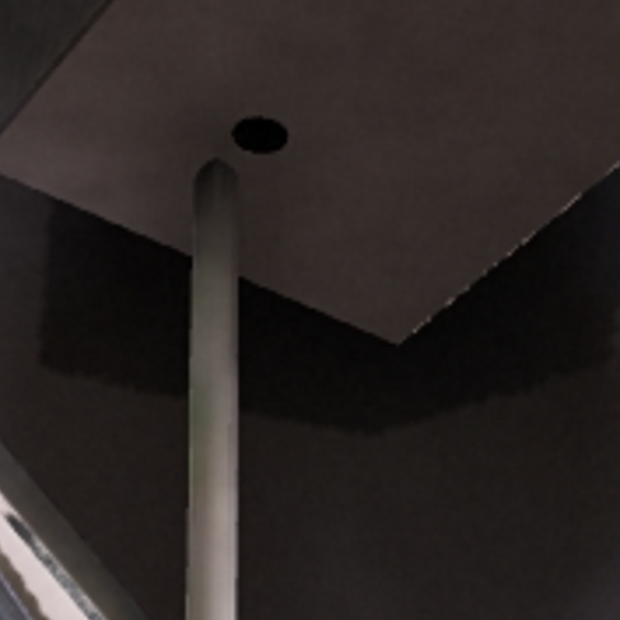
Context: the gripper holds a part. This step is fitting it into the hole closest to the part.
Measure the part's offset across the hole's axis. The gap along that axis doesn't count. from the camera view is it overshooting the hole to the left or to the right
to the left
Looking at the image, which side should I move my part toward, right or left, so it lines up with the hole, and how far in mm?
Right, 4 mm
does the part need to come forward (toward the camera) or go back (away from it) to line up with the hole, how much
forward, 2 mm
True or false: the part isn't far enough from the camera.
False
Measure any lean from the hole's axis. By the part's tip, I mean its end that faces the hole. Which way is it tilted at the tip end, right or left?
left
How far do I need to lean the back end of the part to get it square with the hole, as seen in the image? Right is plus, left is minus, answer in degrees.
-5°
